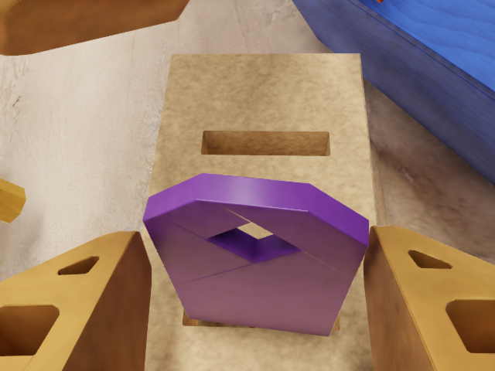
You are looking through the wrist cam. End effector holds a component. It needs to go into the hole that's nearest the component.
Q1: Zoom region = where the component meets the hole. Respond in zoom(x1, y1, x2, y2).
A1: zoom(90, 101, 360, 371)
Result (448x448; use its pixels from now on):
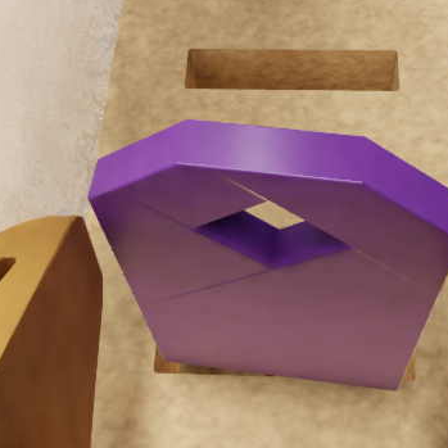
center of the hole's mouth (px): (284, 346)
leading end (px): (280, 360)
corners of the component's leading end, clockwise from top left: (169, 330), (399, 359), (397, 392), (163, 361)
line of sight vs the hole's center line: 16°
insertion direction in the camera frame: [0.04, 0.51, 0.86]
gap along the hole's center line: 0.0014 m
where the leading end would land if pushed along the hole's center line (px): (280, 362)
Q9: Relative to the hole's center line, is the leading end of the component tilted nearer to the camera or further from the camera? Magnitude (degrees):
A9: 1° nearer
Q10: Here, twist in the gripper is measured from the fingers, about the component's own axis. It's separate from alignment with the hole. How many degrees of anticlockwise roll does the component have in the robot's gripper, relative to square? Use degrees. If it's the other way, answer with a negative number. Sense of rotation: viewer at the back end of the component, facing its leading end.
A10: -7
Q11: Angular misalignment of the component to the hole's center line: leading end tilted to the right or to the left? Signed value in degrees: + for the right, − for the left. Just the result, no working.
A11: -1
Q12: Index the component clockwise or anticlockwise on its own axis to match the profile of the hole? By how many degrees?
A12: 5° anticlockwise
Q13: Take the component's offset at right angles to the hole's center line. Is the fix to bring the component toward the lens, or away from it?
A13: Away from the lens, 2.5 mm.
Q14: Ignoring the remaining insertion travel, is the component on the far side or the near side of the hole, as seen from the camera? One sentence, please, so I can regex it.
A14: It is on the near side.
